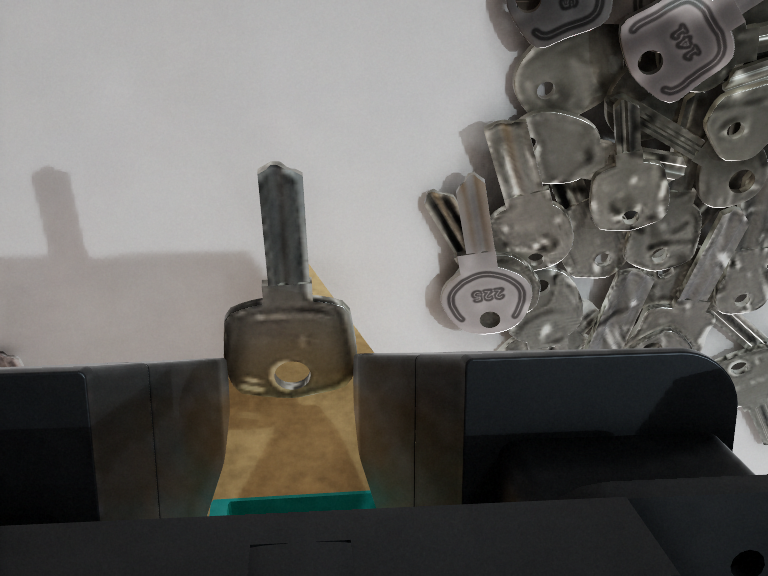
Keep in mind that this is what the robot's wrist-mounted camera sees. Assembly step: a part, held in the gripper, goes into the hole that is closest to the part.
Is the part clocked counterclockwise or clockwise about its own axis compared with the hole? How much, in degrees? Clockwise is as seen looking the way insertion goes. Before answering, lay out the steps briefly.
Across its leading end, its midline runs from (248, 398) to (338, 392)
Matched to the hole, that would run from (248, 397) to (338, 393)
So it's rolled about 2° counterclockwise
Final answer: Counterclockwise, 2 degrees

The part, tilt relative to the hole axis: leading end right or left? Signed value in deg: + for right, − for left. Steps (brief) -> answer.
Leading end at (293, 395)
30 mm back along its center line: (282, 256)
If it were straight, that would be at (280, 257)
The difference has a component of 2.3 px right
At about 6.14 px/mm, that's 2.3 / 6.14 = 0.4 mm
Its back end leans asin(0.4 / 30) = 1° that way, so its leading end points left
Final answer: -1

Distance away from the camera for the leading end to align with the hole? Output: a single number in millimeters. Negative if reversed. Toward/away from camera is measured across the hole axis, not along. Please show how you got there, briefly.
Leading end at (293, 395), hole at (304, 510)
Gap along the axis ≈ 14.9 mm
Pushed straight in, it lands at (299, 453)
Its miss has a component of 56.9 px farther from the camera
Scale that way ≈ 4.0 px/mm
Offset = 56.9 / 4.0 = 14.2 mm
Final answer: -14.2

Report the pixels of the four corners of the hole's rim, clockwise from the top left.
(228, 501), (379, 492), (381, 519), (225, 528)

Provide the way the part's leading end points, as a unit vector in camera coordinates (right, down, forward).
[0.01, 0.83, 0.56]

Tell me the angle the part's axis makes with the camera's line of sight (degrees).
49 degrees

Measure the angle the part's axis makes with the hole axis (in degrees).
1 degree
